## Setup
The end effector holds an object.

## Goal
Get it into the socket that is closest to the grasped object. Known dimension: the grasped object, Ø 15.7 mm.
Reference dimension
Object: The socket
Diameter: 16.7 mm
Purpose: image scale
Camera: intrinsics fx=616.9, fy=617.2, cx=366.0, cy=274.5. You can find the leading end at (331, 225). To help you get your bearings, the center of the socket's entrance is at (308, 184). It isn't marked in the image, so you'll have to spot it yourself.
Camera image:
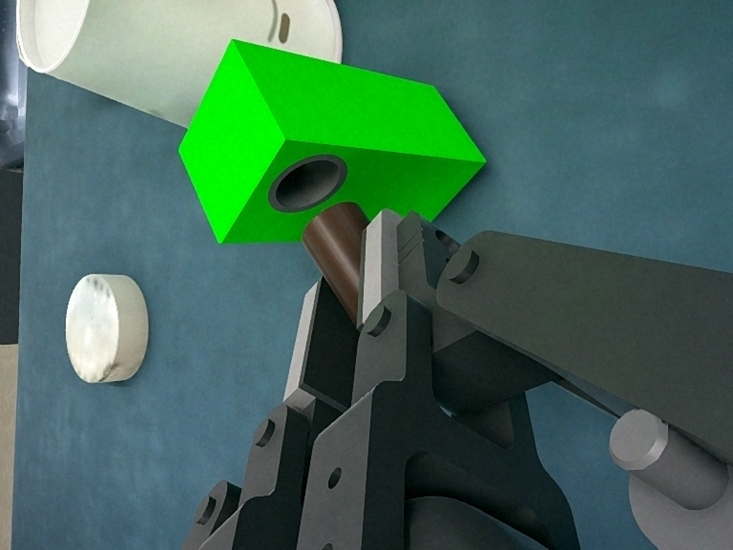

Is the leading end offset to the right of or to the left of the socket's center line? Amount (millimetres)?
right, 0.4 mm

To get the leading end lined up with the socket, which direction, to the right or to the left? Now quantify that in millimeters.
left, 0.4 mm

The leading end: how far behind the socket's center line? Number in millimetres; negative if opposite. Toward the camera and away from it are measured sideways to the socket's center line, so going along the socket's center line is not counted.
-1.0

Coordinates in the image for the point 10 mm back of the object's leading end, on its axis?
(353, 257)

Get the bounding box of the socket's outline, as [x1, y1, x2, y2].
[275, 160, 340, 207]

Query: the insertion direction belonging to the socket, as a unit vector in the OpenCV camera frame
[-0.44, -0.81, 0.40]

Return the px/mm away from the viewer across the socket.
2.3

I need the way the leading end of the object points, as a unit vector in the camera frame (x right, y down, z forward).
[-0.50, -0.77, 0.40]

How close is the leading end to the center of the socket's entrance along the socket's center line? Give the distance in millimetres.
13.2 mm

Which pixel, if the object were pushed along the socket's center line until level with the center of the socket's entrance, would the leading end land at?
(308, 182)

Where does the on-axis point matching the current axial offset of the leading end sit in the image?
(331, 227)
